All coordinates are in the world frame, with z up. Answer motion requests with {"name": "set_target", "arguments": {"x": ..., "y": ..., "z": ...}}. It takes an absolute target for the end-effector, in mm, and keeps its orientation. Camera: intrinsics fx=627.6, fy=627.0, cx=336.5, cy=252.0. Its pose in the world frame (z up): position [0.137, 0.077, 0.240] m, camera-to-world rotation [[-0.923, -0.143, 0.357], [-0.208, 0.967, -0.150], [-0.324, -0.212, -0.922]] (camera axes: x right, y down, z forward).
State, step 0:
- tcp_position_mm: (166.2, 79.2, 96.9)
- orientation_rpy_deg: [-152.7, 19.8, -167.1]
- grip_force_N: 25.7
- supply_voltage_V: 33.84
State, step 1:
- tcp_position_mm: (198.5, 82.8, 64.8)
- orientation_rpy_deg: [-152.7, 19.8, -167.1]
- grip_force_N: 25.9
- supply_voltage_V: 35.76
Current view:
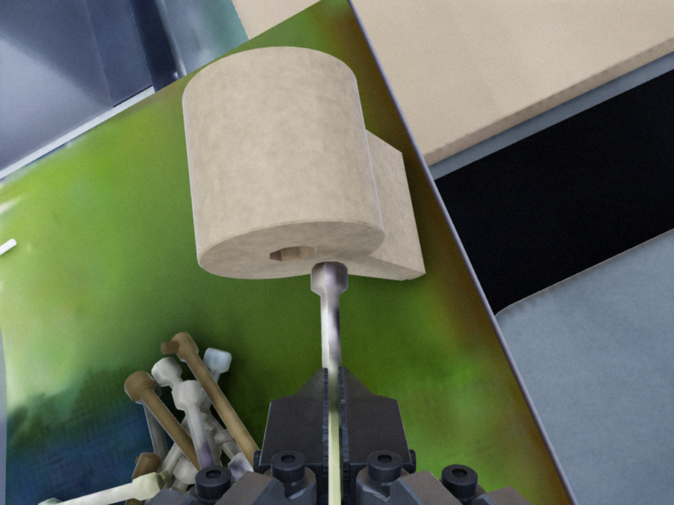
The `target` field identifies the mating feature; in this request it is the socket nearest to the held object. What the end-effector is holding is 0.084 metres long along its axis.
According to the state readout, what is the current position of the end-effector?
(198.5, 82.8, 64.8)

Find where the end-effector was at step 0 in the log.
(166.2, 79.2, 96.9)
